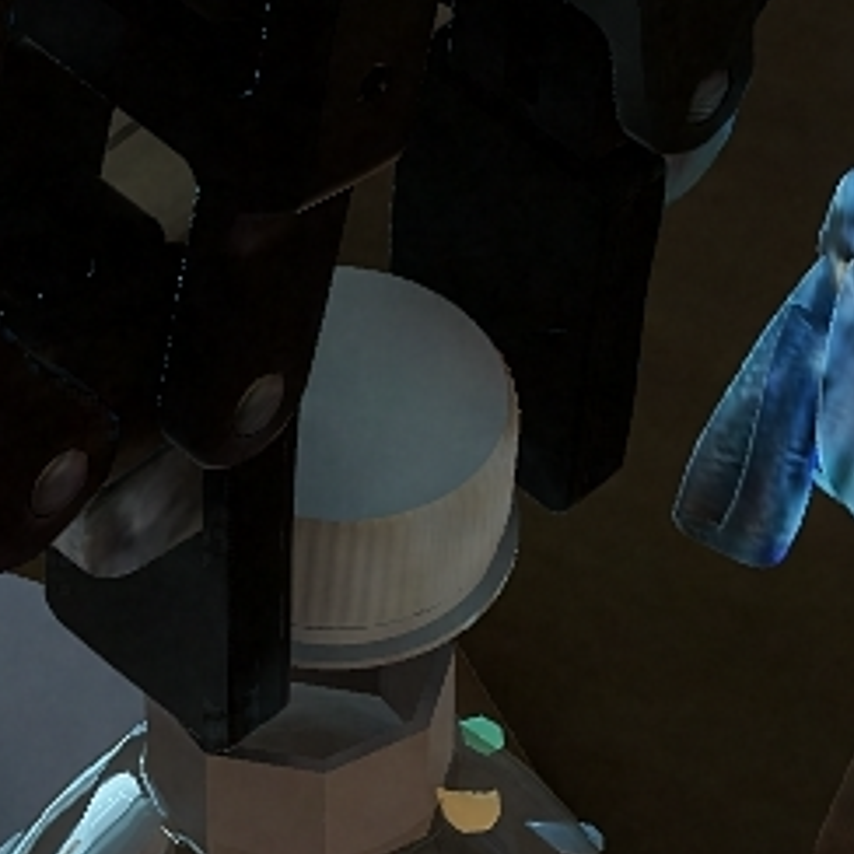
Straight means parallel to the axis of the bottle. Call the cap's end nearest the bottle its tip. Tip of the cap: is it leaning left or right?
Left.
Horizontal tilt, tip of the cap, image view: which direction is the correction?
Right
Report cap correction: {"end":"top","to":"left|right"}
{"end":"top","to":"left"}
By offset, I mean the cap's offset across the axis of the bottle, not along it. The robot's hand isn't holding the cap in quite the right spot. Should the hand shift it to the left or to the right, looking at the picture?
It should shift it to the left.
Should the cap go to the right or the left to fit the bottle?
It should go to the left.
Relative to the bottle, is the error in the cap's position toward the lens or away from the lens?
Away from the lens
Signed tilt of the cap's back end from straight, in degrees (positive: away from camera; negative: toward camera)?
-8°
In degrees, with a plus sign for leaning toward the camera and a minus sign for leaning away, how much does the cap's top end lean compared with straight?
+8°
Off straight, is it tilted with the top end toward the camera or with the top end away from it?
Top toward
